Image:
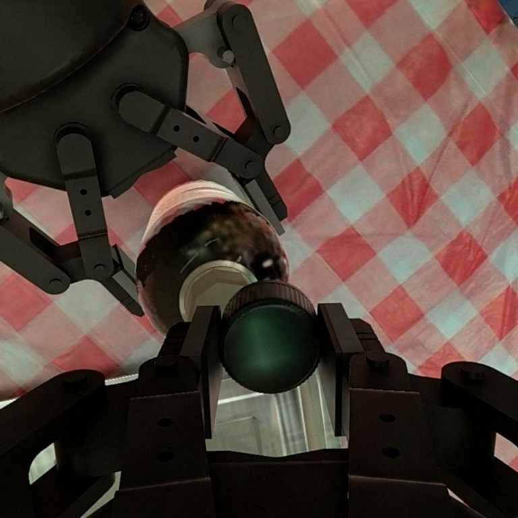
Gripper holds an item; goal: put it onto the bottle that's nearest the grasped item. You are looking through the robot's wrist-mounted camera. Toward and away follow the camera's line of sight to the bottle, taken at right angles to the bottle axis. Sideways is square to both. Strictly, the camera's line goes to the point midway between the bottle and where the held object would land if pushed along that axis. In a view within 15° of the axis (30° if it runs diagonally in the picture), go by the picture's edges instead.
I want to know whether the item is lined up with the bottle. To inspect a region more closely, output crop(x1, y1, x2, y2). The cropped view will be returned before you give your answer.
crop(130, 160, 410, 440)
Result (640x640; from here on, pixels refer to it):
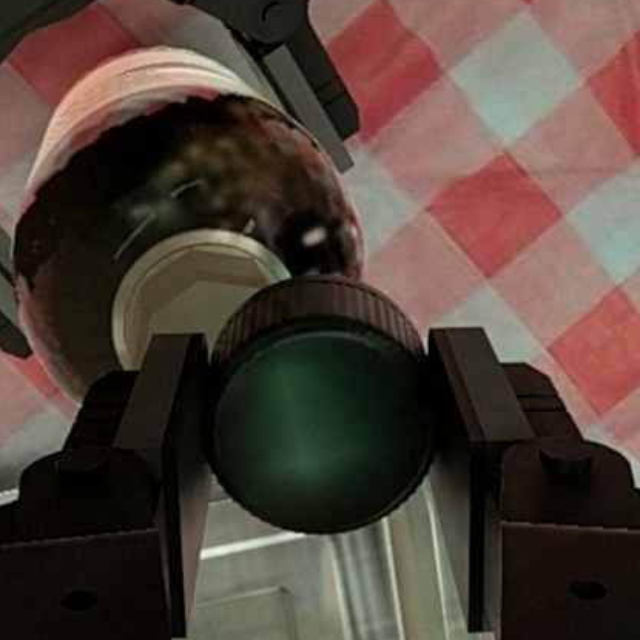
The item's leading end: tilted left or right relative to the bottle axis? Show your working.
Leading end at (318, 378)
10 mm back along its center line: (320, 408)
If it were straight, that would be at (332, 403)
The difference has a component of 13.3 px left
At about 7.88 px/mm, that's 13.3 / 7.88 = 1.7 mm
Its back end leans asin(1.7 / 10) = 10° that way, so its leading end points right
=> Right
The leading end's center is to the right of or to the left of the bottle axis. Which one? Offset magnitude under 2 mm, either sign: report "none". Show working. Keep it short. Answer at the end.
Leading end at (318, 378), bottle at (217, 353)
Gap along the axis ≈ 8.3 mm
Pushed straight on, it lands at (308, 358)
Its miss has a component of 81.4 px right
Scale that way ≈ 7.13 px/mm
Offset = 81.4 / 7.13 = 11.4 mm
=> Right
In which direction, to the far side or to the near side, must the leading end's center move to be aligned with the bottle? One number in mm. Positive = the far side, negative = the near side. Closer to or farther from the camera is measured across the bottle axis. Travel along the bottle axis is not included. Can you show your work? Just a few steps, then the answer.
Leading end at (318, 378), bottle at (217, 353)
Gap along the axis ≈ 8.3 mm
Pushed straight on, it lands at (308, 358)
Its miss has a component of 41.0 px to the far side
Scale that way ≈ 6.74 px/mm
Offset = 41.0 / 6.74 = 6.1 mm
=> -6.1
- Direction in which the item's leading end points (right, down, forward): [0.00, -0.27, 0.96]
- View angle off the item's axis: 23°
